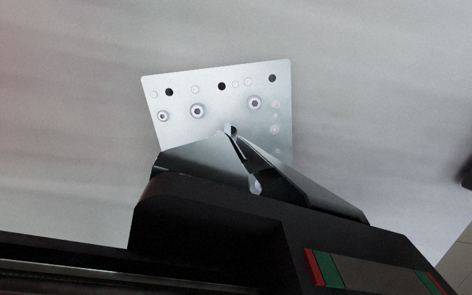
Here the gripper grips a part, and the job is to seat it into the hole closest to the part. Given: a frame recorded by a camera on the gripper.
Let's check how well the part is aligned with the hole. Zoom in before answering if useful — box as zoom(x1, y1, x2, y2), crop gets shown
zoom(180, 60, 280, 160)
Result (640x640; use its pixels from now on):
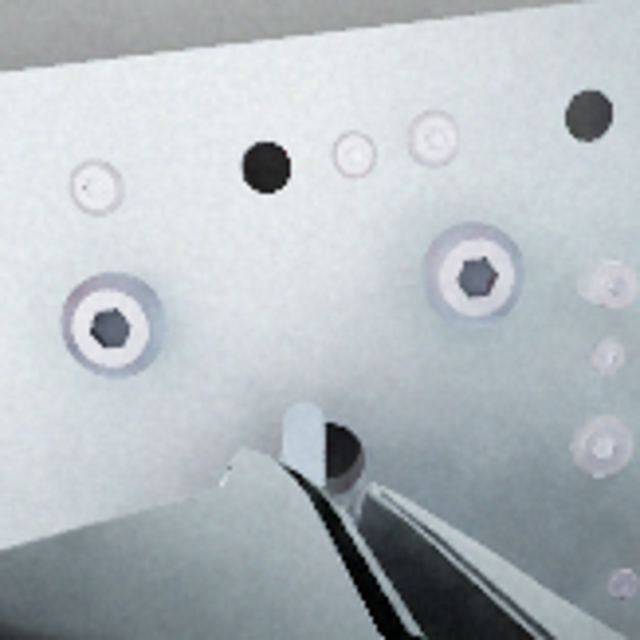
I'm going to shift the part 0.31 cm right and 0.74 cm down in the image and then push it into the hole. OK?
No. Tilt the part's rear end 2° right and 20° up in the image, pivoting on its leading end. Then make that move, and guide it straight in.
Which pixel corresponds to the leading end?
(304, 417)
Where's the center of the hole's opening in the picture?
(327, 460)
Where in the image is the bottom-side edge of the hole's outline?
(328, 497)
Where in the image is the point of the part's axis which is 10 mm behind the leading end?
(302, 462)
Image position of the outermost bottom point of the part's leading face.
(304, 434)
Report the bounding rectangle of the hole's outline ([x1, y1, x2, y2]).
[289, 422, 365, 496]
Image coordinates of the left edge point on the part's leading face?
(283, 417)
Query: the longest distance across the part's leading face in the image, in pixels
40 px
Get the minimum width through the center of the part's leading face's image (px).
35 px
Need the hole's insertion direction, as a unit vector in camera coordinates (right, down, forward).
[-0.06, -0.33, 0.94]
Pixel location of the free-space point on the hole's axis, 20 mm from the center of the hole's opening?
(333, 502)
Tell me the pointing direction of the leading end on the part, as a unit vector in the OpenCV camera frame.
[-0.02, -0.63, 0.78]
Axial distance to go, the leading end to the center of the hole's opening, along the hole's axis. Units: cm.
Unclear from nearly end-on: about 0.10 to 1.60 cm. A side view would help.
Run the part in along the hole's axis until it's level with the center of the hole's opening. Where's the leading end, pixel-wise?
(303, 404)
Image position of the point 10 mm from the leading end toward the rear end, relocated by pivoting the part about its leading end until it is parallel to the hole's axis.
(305, 435)
